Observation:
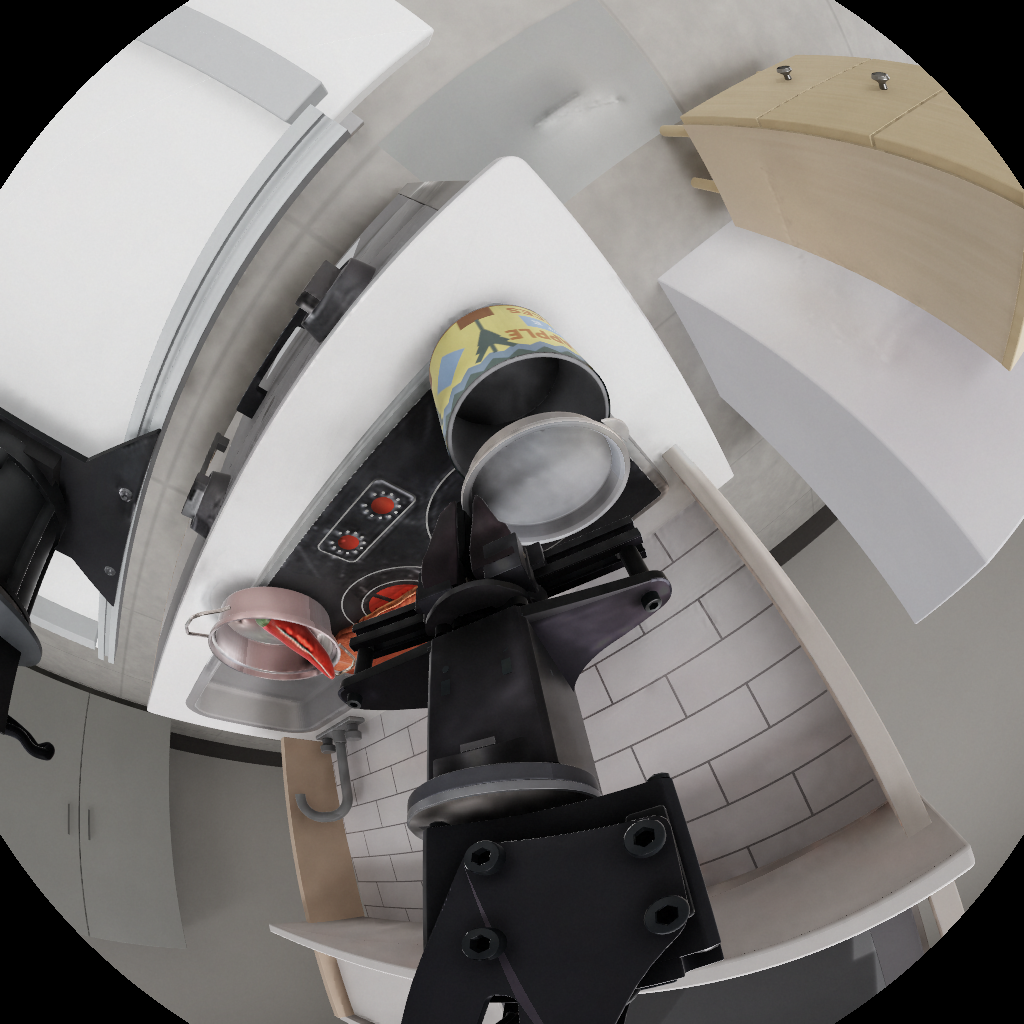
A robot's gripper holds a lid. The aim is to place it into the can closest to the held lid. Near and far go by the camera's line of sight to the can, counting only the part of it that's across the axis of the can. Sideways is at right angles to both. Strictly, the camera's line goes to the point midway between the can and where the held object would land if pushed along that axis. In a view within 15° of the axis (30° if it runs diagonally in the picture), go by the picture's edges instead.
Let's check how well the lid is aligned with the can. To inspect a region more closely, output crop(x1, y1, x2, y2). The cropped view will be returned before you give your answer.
crop(350, 300, 680, 630)
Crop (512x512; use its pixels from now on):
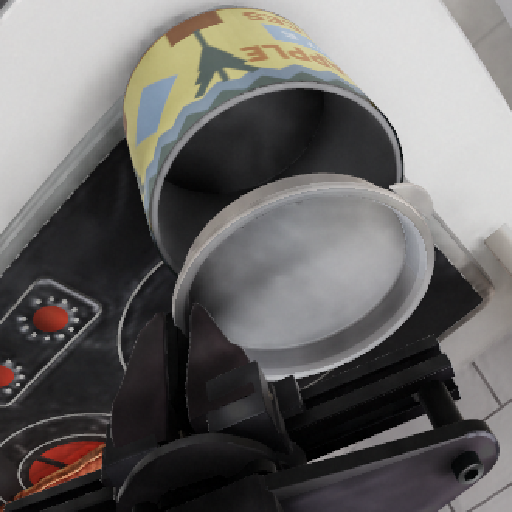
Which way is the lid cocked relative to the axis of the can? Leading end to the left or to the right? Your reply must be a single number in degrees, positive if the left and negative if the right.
-3
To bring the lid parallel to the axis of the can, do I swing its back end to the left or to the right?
right
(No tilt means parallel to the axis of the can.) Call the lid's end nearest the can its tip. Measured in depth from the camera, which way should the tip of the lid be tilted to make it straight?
Away from the camera
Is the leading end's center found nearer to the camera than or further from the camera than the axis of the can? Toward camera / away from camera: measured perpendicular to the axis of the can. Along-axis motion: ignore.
further
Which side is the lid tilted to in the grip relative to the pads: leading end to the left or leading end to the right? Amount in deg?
0 deg
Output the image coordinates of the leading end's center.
(298, 269)
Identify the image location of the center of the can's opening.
(282, 203)
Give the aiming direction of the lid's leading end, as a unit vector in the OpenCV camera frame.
[-0.23, -0.74, 0.63]
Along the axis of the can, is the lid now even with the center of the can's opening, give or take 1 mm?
no
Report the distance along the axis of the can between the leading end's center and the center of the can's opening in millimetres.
5.9 mm
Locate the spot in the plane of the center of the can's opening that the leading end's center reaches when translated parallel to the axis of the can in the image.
(290, 254)
